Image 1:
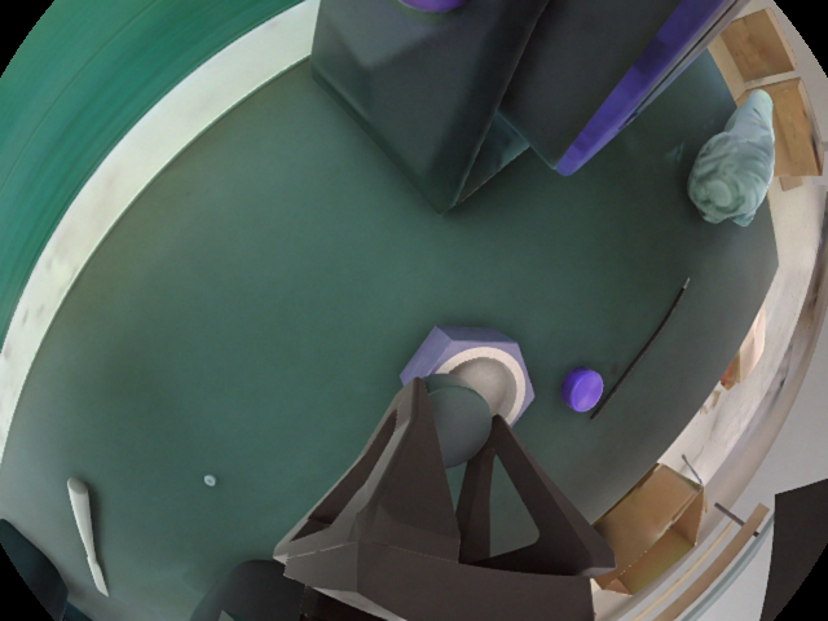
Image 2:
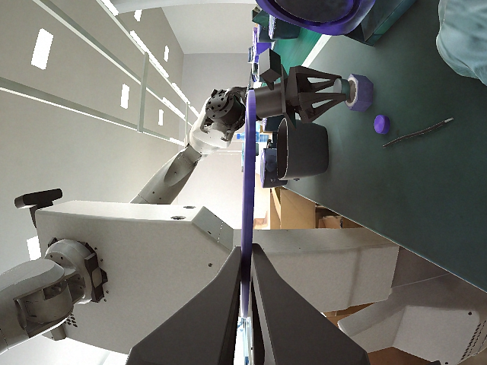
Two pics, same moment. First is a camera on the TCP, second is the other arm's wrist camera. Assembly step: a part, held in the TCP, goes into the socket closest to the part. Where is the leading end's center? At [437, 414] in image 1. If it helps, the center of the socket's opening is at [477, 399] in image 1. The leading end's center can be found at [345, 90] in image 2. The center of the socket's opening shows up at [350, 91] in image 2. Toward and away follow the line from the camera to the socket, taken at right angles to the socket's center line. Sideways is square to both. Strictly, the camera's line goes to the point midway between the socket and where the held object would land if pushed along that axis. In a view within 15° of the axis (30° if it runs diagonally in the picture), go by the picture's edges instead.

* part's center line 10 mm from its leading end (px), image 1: [443, 425]
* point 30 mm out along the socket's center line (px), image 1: [506, 432]
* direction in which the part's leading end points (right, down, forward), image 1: [-0.20, -0.16, 0.97]
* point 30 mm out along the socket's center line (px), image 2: [333, 89]
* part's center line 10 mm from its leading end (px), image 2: [339, 89]
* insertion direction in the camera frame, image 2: [1.00, 0.02, 0.03]
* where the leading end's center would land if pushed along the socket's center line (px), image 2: [345, 90]
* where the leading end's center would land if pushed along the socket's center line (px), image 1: [436, 413]
